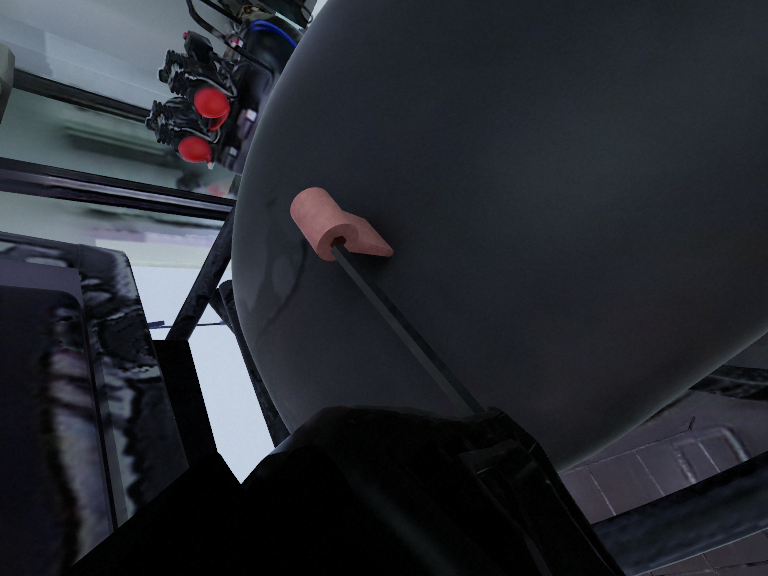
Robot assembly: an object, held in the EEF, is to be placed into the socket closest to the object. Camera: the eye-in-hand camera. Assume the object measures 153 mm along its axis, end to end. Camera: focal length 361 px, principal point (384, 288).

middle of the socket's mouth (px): (338, 242)
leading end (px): (337, 249)
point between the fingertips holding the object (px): (499, 443)
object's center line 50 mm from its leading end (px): (428, 359)
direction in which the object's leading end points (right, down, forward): [-0.56, -0.65, 0.51]
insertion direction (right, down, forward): [-0.53, -0.67, 0.52]
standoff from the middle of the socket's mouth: 4.2 mm
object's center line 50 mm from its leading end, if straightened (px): (422, 363)
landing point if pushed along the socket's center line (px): (332, 242)

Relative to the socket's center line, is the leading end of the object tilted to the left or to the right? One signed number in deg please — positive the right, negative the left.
-2

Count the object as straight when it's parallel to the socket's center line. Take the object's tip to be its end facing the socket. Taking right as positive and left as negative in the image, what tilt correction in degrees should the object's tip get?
2°

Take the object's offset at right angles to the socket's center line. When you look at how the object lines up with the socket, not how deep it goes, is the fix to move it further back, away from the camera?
Yes

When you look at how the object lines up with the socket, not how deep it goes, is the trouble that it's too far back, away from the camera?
No
